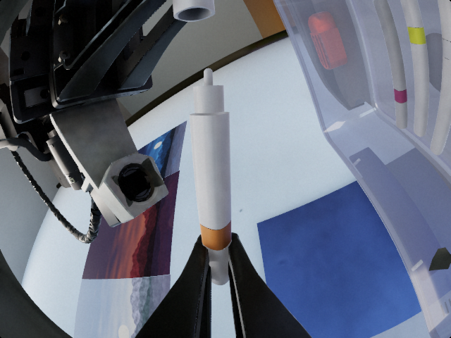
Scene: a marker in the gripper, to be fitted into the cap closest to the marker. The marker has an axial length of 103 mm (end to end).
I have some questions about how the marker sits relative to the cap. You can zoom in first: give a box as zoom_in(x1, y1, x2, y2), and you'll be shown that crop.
zoom_in(80, 0, 310, 230)
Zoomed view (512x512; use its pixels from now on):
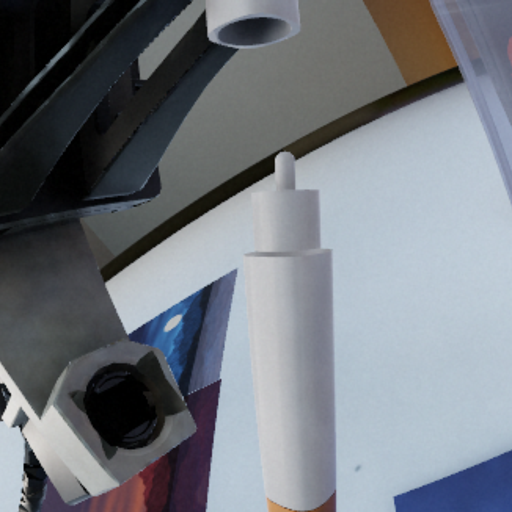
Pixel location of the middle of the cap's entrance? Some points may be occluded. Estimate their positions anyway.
(254, 32)
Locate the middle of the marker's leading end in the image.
(284, 151)
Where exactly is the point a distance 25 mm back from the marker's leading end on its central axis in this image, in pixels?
(290, 309)
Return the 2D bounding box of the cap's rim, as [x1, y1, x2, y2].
[217, 17, 291, 45]
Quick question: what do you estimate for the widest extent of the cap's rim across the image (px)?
75
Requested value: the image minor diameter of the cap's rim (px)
27
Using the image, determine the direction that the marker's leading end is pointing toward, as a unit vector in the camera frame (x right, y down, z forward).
[-0.03, -0.92, -0.38]
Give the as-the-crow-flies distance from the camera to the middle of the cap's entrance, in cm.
7.2 cm
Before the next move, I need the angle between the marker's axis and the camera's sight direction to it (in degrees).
83
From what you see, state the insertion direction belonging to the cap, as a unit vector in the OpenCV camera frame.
[-0.09, -0.92, -0.38]
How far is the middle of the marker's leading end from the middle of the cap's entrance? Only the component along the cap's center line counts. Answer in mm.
20.0 mm
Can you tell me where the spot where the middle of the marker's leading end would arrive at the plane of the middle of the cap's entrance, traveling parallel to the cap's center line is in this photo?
(273, 34)
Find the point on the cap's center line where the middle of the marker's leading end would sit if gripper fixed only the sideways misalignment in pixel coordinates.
(266, 152)
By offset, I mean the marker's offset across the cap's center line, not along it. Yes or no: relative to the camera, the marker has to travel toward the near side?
Yes
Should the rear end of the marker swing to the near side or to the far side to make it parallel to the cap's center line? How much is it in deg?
0 degrees
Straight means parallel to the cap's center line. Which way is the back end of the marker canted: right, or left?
It's canted left.
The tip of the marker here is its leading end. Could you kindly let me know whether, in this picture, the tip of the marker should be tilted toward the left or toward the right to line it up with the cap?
The tip should be tilted toward the left.
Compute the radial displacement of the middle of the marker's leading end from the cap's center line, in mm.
3.2
